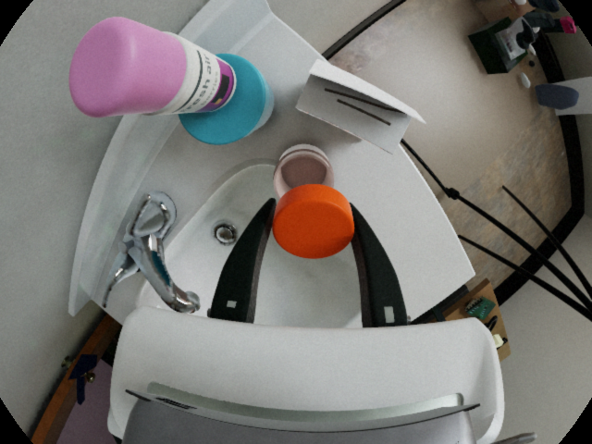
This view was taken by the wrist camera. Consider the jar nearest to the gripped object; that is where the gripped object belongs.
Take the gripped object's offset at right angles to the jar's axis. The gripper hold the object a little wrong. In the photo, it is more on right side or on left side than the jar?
Right side
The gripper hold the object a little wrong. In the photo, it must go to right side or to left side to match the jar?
Left side
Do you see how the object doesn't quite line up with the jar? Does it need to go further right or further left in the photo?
It needs to go further left.
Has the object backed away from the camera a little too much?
Yes
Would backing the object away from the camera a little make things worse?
Yes
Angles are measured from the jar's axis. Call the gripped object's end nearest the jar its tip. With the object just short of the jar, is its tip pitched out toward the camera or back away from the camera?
Out toward the camera
